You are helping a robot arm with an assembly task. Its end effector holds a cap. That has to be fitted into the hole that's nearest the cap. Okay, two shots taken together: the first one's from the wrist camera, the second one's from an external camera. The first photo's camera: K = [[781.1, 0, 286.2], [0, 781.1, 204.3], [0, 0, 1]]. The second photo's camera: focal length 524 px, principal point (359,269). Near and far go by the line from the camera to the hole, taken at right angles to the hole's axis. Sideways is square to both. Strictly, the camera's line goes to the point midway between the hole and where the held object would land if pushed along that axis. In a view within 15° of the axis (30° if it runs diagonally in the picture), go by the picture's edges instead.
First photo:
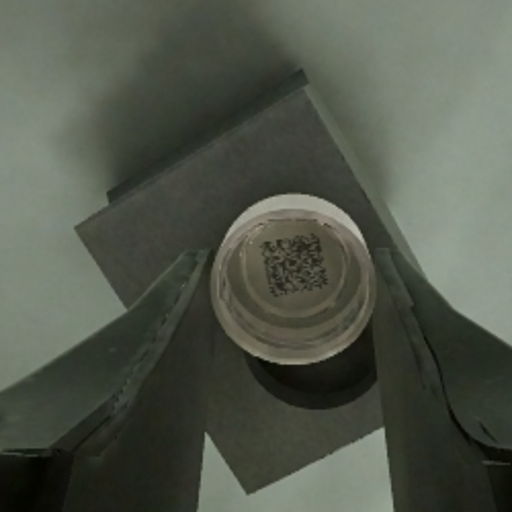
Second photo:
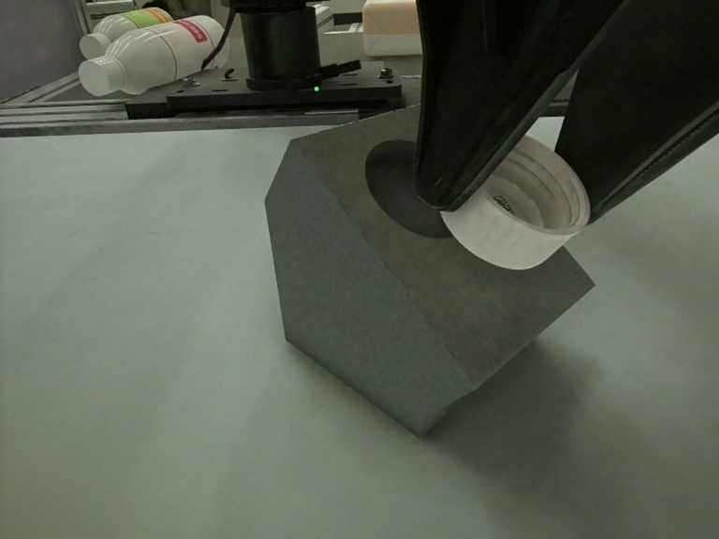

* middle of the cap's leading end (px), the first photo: (294,263)
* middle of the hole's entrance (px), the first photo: (315,340)
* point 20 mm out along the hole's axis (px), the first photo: (310,376)
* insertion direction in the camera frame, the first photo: [0.08, -0.19, 0.98]
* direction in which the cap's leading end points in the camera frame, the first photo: [0.03, -0.26, 0.96]
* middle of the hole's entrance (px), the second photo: (420,186)
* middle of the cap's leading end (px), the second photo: (492,219)
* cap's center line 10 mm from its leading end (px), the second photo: (517,190)
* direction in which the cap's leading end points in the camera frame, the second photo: [-0.34, 0.55, 0.76]
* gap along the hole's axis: 18.9 mm
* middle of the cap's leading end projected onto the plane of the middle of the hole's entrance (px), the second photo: (448,261)
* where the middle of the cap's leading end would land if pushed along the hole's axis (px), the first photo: (300,240)

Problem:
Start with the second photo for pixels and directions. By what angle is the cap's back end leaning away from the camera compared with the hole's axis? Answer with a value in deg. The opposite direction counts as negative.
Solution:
1

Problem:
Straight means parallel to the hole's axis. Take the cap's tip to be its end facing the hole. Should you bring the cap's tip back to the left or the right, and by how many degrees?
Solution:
The left, 5°

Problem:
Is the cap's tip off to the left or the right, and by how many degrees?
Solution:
The right, 5°

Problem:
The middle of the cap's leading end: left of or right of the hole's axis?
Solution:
right

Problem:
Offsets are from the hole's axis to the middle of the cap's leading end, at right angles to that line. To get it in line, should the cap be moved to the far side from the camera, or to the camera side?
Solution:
To the far side from the camera, 14.4 mm.

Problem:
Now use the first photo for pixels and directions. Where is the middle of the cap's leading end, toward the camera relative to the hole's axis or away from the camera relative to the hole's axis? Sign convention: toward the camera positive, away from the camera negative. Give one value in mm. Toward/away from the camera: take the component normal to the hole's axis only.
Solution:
22.5

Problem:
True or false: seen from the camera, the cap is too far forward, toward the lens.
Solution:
True
